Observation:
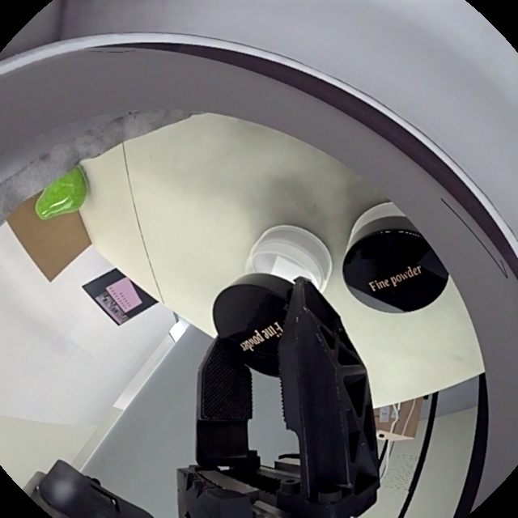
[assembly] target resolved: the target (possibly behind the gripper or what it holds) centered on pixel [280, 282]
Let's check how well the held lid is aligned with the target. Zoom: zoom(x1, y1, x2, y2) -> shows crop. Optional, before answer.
zoom(190, 190, 400, 400)
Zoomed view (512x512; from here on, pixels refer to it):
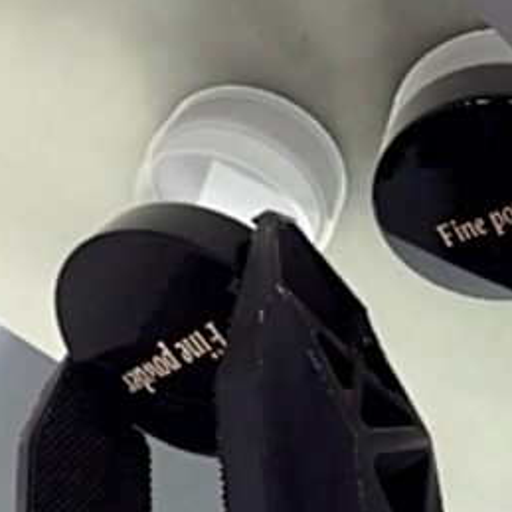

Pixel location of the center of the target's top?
(220, 226)

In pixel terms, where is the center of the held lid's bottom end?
(199, 324)

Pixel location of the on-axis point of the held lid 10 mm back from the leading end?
(173, 356)

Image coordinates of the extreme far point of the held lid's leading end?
(153, 389)

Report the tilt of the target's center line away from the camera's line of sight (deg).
53°

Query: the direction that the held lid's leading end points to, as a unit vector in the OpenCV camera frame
[0.48, -0.37, 0.79]

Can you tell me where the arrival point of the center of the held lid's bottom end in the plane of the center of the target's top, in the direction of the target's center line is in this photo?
(261, 207)

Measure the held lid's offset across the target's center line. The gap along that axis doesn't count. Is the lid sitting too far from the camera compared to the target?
No

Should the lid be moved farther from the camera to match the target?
Yes

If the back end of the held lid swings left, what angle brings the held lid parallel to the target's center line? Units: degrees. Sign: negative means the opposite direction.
-7

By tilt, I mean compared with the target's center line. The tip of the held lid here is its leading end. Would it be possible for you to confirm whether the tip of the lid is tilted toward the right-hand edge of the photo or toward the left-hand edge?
It is tilted toward the right-hand edge.

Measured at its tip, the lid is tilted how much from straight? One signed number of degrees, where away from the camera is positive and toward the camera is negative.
+16°

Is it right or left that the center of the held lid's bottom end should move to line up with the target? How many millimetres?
left, 6 mm

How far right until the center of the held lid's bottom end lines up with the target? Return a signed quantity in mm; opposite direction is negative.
-6

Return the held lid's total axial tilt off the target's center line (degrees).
18°
